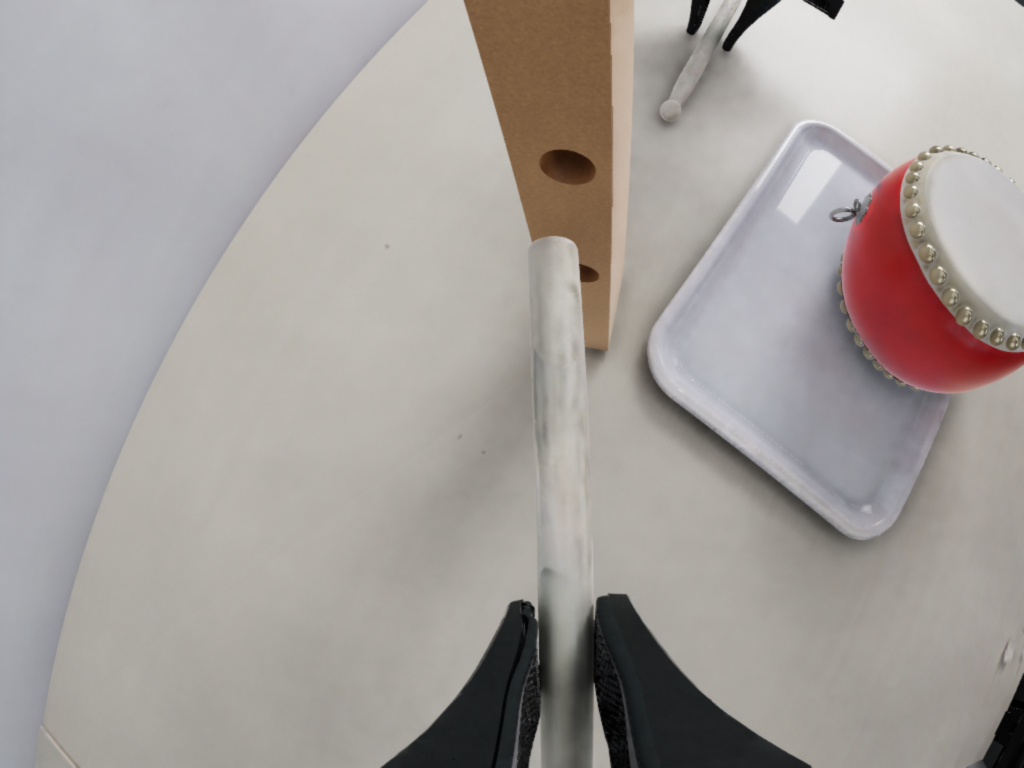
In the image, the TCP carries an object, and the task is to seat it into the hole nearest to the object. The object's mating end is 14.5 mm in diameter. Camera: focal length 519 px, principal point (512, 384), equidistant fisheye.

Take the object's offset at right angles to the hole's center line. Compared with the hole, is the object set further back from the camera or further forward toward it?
Further back
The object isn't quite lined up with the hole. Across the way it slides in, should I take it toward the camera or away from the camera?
toward
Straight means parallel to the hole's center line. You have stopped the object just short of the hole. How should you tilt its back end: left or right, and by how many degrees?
Left, 15°
